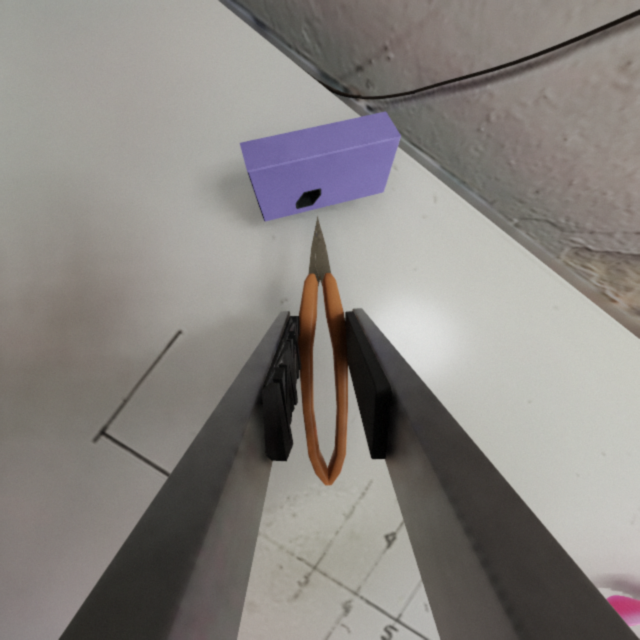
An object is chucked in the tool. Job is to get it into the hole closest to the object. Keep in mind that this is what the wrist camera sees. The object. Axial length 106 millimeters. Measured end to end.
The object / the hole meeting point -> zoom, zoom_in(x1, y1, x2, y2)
zoom_in(270, 170, 390, 290)
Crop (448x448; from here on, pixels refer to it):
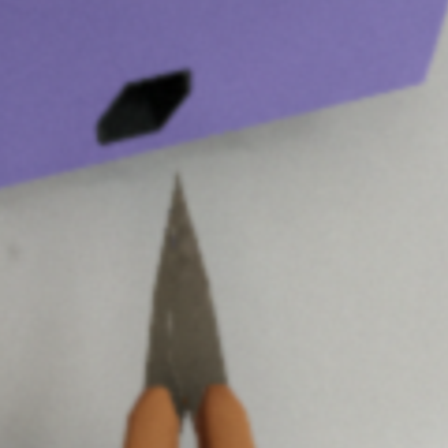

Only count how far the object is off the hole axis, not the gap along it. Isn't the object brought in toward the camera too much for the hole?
Yes

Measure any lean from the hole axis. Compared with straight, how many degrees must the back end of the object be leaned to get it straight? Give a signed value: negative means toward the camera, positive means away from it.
-8°

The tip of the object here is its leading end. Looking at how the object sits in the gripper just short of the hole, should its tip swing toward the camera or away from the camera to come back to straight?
Its tip should swing 8° away from the camera.

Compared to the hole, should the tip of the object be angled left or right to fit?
Left.

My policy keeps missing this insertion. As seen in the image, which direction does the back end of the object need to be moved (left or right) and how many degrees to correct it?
Right, 17 degrees

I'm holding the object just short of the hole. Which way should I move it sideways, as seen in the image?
Left.

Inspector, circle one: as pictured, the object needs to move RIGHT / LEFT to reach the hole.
Left
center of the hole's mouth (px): (143,108)
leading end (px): (176,174)
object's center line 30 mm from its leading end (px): (187,424)
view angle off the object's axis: 57°
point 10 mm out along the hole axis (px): (166,170)
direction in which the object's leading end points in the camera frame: [-0.04, -0.99, 0.12]
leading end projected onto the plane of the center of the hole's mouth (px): (147,96)
